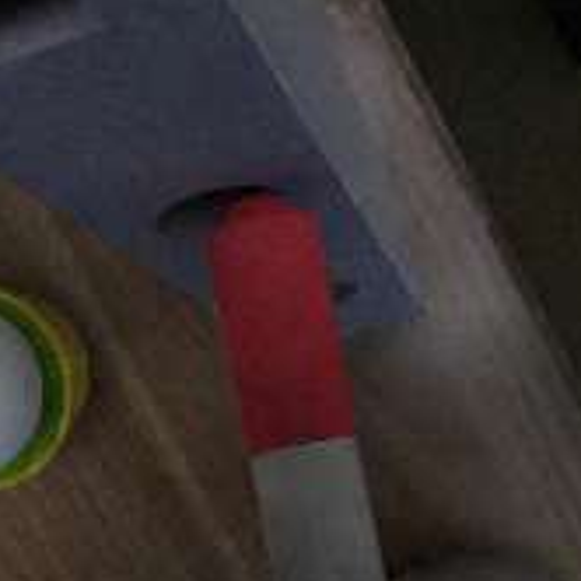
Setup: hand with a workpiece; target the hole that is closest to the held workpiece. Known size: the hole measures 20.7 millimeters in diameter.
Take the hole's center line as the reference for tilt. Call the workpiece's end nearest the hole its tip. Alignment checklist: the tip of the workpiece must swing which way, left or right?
left

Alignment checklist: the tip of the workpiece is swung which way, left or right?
right

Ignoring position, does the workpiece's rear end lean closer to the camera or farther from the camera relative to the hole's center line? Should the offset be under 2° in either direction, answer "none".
none

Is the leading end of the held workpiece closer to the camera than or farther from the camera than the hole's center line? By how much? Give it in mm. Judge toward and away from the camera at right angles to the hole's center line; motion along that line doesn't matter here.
Closer, 4 mm

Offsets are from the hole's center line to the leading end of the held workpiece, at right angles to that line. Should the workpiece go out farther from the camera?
Yes

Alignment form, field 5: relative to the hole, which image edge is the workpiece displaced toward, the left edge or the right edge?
Right edge

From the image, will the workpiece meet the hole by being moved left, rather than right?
Yes
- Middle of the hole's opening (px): (218, 213)
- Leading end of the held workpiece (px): (255, 205)
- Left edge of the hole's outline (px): (154, 227)
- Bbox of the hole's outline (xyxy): [154, 185, 282, 237]
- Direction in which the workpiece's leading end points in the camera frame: [-0.18, -0.96, 0.20]
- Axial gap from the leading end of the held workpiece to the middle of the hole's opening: 1 mm
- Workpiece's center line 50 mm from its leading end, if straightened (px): (329, 525)
